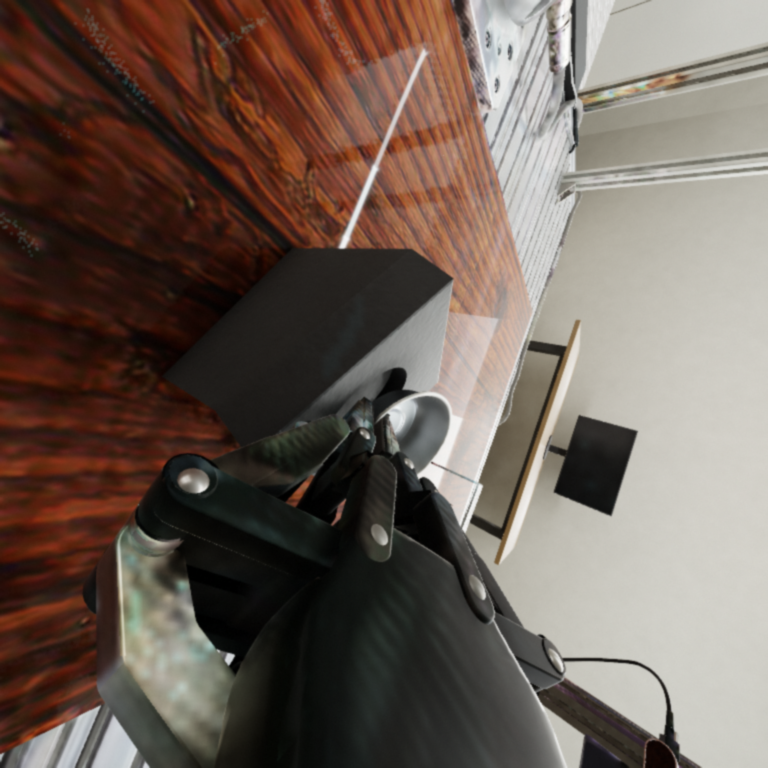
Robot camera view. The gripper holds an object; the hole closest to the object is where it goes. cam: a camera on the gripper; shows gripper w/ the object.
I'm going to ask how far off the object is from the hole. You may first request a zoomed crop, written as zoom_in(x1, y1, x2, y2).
zoom_in(260, 320, 450, 510)
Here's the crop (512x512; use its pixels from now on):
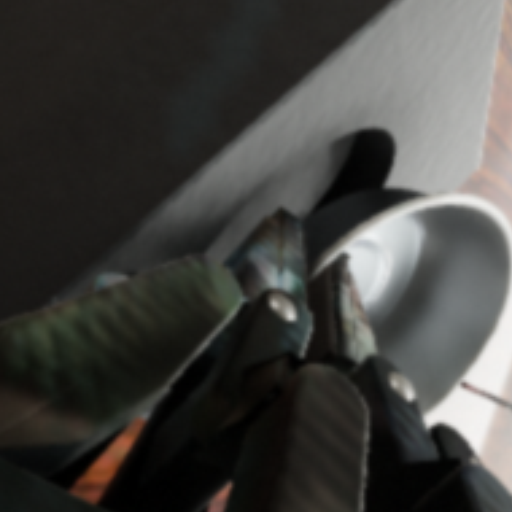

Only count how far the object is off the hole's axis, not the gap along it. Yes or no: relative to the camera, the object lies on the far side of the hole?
Yes

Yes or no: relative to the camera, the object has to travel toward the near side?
Yes

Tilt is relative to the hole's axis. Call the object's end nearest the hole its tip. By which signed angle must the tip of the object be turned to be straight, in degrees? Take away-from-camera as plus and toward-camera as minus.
-23°

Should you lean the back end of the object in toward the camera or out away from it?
away

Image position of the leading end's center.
(336, 286)

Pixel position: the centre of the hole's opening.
(290, 242)

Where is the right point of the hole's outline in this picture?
(394, 140)

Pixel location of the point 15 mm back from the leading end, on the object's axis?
(373, 324)

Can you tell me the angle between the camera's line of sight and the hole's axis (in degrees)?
72 deg

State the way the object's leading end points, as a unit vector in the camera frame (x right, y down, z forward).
[-0.55, -0.49, 0.68]

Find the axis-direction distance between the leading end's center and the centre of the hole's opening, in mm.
12.4 mm

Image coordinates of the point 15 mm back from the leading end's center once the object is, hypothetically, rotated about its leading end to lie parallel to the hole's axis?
(380, 331)

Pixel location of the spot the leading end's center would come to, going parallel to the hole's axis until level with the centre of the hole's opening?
(302, 250)

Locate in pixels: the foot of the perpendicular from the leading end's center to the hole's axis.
(326, 279)

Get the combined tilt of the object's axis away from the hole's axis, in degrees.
23 deg
